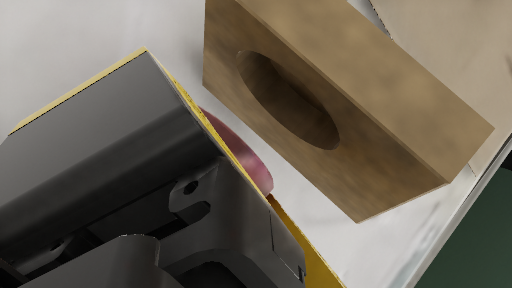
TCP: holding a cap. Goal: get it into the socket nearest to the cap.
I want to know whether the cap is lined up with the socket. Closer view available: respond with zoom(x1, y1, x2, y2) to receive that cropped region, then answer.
zoom(140, 8, 420, 288)
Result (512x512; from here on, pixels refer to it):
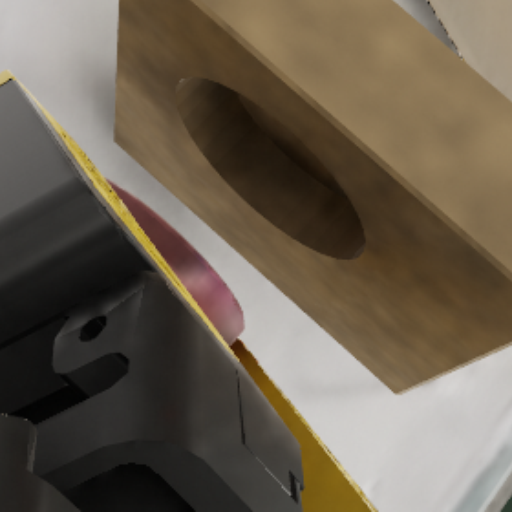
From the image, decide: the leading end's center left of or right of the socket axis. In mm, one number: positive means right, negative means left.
-3.0
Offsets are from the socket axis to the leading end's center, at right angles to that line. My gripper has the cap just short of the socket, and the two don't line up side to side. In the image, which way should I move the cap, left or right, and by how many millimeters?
Right, 3.0 mm
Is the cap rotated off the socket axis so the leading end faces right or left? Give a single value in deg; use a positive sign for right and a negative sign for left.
-1
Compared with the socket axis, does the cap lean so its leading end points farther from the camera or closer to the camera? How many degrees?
Closer, 1 degree
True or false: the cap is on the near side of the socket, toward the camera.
False
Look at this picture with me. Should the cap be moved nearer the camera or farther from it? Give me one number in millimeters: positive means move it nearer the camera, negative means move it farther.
+5.2 mm
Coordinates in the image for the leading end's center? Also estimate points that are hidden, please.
(163, 249)
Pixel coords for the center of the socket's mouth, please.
(267, 171)
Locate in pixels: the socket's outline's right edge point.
(357, 258)
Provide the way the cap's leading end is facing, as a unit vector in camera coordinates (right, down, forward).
[0.66, -0.71, 0.23]
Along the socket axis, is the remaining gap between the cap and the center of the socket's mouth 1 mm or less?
No
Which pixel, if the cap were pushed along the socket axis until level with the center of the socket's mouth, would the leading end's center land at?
(244, 165)
